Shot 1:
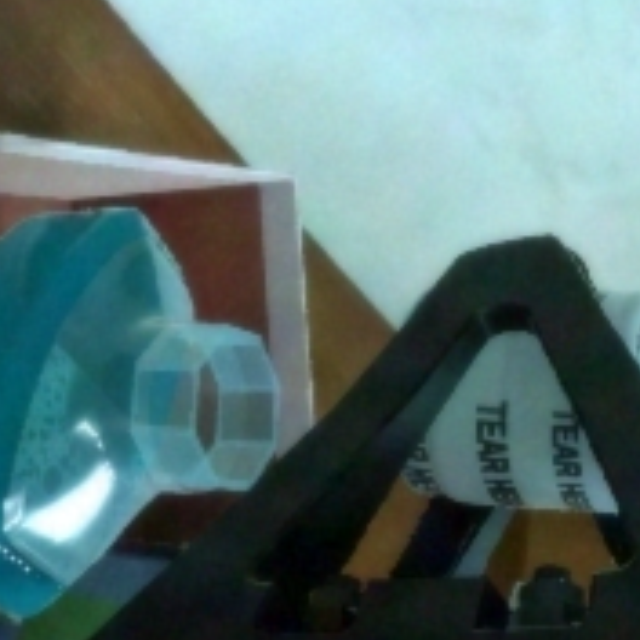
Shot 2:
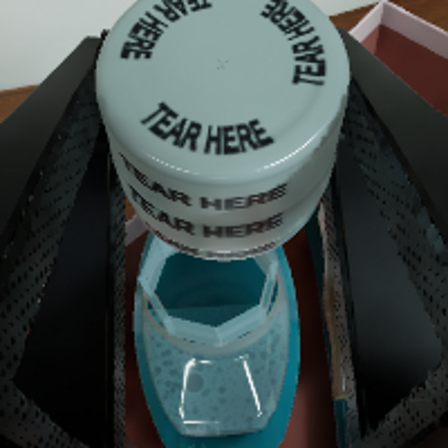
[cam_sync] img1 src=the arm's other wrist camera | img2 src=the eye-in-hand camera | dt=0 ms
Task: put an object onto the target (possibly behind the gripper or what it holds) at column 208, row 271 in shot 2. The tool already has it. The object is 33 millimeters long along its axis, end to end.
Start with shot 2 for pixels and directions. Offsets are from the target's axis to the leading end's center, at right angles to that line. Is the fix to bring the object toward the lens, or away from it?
Toward the lens, 7 mm.
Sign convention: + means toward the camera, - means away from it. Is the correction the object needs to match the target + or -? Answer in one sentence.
The correction is +.
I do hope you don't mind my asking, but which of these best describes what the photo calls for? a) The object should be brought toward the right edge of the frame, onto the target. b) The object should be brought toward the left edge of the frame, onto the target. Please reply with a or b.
b
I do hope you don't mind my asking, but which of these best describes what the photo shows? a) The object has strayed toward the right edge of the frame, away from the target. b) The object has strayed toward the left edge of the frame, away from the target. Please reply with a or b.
a
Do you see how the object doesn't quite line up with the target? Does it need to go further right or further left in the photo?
It needs to go further left.
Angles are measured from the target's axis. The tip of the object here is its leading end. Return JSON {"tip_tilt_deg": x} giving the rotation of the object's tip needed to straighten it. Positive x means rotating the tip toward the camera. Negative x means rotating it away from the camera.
{"tip_tilt_deg": 6}
